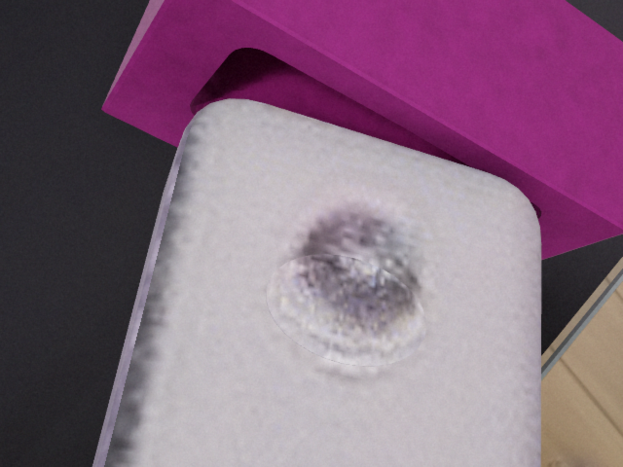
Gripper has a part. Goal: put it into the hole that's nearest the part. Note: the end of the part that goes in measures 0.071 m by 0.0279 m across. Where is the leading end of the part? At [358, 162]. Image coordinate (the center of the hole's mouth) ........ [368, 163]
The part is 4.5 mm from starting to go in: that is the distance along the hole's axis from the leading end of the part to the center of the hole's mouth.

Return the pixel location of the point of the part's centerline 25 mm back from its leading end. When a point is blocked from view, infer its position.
[343, 276]
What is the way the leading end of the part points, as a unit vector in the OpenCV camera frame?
[0.14, -0.89, 0.42]
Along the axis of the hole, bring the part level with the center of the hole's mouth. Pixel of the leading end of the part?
[363, 144]
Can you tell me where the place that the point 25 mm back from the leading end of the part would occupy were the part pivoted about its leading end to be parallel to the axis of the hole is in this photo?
[330, 274]
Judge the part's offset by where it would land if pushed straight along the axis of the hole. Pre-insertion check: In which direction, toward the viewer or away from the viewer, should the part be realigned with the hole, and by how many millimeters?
Away from the viewer, 6.6 mm
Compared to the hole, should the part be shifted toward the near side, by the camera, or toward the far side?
Toward the far side, 6.6 mm.
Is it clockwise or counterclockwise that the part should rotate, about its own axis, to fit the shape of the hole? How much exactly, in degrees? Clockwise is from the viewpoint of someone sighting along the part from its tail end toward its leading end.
11° clockwise
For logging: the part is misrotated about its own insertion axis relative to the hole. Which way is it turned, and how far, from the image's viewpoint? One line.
counterclockwise 11 degrees
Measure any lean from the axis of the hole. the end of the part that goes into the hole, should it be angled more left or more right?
right
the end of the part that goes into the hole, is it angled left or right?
left
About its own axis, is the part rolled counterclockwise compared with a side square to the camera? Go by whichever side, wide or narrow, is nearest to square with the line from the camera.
no
